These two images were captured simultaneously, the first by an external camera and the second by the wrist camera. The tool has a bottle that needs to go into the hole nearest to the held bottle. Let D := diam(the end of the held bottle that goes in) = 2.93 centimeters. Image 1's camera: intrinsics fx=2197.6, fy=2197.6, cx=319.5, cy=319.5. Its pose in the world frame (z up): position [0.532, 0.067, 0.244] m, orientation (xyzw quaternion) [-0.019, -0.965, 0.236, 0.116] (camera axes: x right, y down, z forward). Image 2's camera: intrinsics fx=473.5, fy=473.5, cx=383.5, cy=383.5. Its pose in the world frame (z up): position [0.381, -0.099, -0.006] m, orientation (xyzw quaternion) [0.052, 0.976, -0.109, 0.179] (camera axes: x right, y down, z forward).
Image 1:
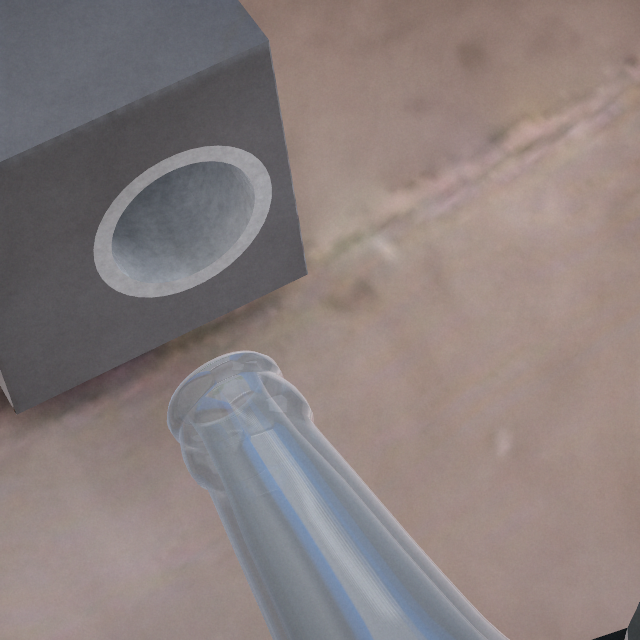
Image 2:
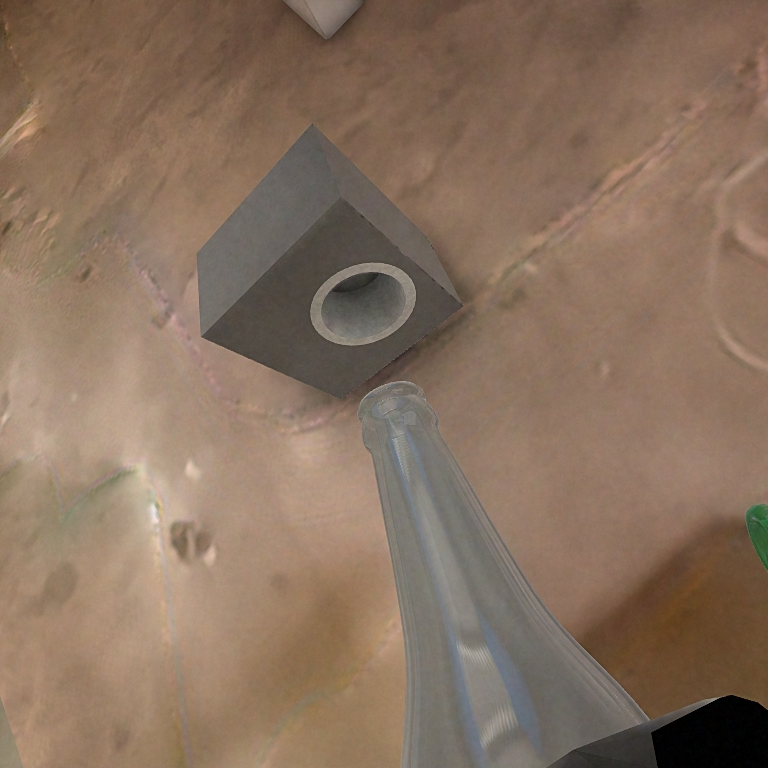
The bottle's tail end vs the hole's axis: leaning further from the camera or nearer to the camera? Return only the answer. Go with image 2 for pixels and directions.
Further

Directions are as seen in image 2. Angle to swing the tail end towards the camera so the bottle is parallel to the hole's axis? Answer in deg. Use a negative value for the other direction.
3

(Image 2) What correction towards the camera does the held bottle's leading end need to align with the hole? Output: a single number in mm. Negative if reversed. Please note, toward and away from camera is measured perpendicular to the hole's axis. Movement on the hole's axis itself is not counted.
17.9

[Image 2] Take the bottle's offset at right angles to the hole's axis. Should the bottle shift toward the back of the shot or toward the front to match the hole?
Toward the front

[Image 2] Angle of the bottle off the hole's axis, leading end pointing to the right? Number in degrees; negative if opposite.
-1

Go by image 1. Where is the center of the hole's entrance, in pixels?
(184, 223)

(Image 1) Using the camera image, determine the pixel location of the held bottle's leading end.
(219, 390)

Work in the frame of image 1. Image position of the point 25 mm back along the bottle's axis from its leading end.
(272, 475)

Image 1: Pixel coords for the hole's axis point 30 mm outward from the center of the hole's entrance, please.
(245, 313)

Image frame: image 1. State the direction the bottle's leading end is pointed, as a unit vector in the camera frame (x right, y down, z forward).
[-0.47, -0.70, 0.54]

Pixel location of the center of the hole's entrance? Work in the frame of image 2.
(364, 307)

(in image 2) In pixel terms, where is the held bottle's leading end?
(389, 400)

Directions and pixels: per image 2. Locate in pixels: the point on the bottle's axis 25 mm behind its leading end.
(409, 456)

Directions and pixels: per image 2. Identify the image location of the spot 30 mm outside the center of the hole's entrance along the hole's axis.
(383, 362)

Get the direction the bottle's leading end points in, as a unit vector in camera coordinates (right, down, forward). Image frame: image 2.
[-0.29, -0.78, 0.55]

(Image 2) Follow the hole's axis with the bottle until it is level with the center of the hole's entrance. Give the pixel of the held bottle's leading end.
(367, 337)

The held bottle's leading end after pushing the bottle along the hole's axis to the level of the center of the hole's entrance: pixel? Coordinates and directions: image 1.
(150, 284)
